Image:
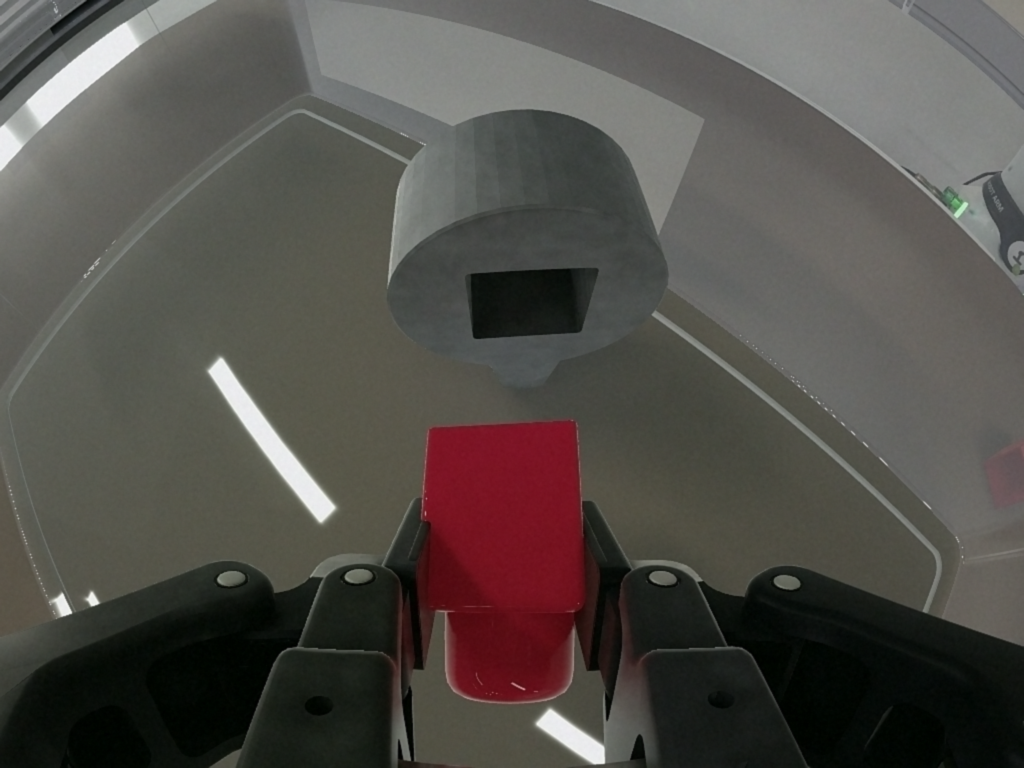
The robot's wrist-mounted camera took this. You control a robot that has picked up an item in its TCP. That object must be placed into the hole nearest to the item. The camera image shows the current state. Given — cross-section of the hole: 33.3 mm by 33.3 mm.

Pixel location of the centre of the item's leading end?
[510, 451]

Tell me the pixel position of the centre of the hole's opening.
[530, 306]

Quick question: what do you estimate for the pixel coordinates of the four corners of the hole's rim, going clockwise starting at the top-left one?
[464, 274], [599, 267], [580, 332], [473, 339]

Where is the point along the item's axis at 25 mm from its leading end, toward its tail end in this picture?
[509, 555]

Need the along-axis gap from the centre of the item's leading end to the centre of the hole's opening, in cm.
3.98

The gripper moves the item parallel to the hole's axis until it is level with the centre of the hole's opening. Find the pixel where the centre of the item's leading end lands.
[499, 308]

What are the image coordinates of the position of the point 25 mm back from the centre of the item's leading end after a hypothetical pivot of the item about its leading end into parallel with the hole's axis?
[518, 556]

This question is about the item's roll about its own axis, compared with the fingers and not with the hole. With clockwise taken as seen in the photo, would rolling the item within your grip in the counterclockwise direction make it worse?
Yes

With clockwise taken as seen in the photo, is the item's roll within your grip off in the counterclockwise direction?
Yes

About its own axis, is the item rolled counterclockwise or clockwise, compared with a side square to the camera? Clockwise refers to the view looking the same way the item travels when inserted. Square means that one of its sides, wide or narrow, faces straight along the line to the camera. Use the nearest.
counterclockwise

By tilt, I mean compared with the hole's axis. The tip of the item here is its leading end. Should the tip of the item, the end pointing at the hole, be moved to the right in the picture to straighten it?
No

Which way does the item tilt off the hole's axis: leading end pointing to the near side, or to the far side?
far side

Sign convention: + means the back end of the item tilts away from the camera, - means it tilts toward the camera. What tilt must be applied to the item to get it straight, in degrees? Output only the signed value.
+7

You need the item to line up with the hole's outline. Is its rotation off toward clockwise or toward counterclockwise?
It's off toward counterclockwise.
